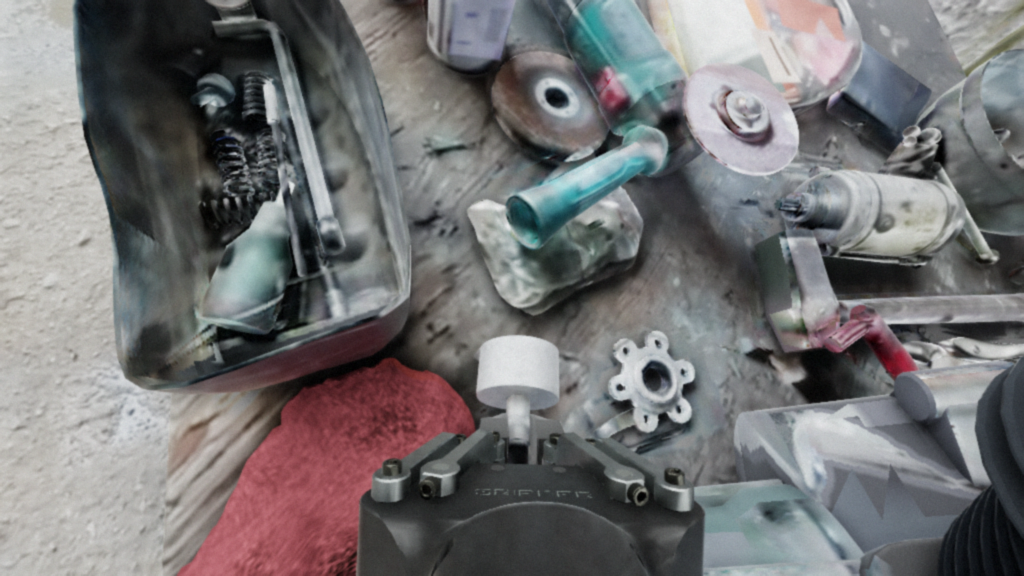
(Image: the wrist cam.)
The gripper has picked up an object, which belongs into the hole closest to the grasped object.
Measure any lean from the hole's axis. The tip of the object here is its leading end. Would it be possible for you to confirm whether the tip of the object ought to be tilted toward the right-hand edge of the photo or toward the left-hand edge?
It ought to be tilted toward the right-hand edge.
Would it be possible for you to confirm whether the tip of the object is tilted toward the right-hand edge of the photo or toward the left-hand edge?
It is tilted toward the left-hand edge.
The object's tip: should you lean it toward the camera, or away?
toward
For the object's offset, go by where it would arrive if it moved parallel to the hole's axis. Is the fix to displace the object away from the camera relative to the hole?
Yes
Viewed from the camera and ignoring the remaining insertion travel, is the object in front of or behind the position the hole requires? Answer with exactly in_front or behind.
in_front
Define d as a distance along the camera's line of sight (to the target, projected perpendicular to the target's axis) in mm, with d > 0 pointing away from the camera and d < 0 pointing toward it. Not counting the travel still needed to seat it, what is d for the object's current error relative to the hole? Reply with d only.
-5
